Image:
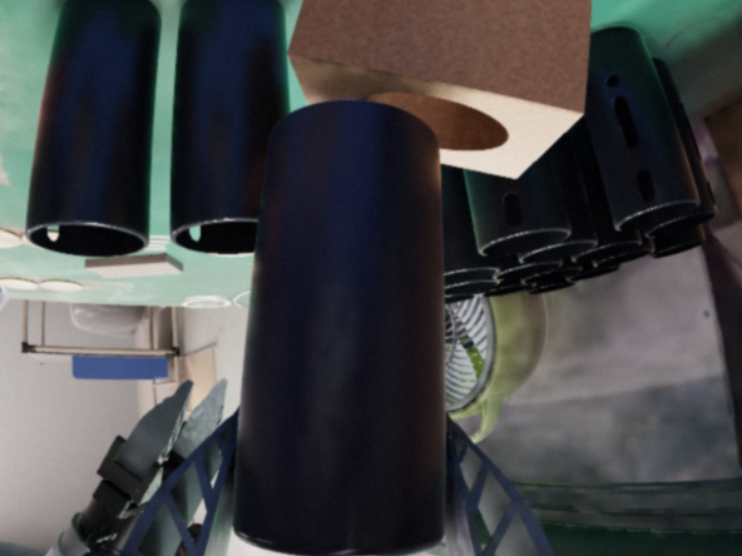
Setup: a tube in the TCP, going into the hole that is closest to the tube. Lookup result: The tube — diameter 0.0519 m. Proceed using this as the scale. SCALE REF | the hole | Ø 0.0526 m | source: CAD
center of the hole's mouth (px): x=430, y=125
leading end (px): x=353, y=147
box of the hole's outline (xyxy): [353, 93, 508, 150]
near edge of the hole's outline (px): x=441, y=98
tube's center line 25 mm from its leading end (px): x=350, y=223
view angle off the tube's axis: 59°
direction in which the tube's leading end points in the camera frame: [0.03, -0.87, 0.49]
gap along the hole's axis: 16.4 mm
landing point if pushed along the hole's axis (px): x=365, y=98
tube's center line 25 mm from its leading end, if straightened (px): x=335, y=227
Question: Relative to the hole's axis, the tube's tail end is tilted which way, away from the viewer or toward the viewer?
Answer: toward
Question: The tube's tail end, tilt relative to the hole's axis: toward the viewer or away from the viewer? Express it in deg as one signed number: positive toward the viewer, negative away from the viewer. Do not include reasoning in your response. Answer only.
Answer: +17
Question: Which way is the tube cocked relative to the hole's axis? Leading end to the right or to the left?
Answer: left
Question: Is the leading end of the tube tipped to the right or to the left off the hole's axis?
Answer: left
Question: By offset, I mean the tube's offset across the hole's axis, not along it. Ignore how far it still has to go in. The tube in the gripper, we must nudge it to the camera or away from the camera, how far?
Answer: Away from the camera, 12.4 mm.
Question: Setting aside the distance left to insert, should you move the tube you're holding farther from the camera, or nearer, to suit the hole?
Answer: Farther
